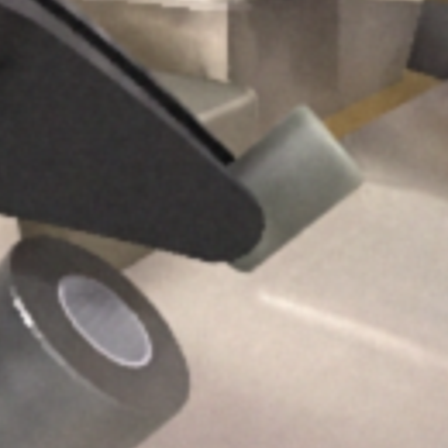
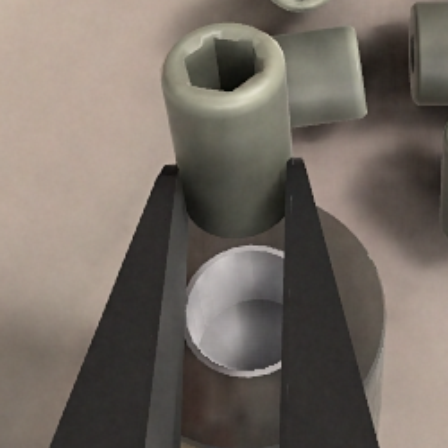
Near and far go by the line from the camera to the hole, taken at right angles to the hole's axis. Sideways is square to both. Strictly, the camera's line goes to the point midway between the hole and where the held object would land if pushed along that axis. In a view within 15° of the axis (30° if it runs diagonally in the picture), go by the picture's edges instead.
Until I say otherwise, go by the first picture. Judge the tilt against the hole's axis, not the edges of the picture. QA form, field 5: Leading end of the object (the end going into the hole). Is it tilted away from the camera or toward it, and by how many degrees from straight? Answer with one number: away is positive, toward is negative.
-3°
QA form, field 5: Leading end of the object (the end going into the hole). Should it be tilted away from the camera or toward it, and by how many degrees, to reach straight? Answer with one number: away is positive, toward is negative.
3°
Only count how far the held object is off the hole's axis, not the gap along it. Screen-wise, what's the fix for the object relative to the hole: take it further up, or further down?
Take it further up on the screen.
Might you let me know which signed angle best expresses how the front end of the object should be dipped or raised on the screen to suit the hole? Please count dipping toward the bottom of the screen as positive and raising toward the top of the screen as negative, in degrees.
+4°
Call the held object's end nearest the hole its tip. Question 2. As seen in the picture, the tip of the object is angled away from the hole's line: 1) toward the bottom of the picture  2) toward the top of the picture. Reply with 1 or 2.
2
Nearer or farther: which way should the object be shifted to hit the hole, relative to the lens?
Nearer
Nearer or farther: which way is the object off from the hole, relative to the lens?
Farther
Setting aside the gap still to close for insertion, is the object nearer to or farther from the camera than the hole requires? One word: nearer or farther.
farther
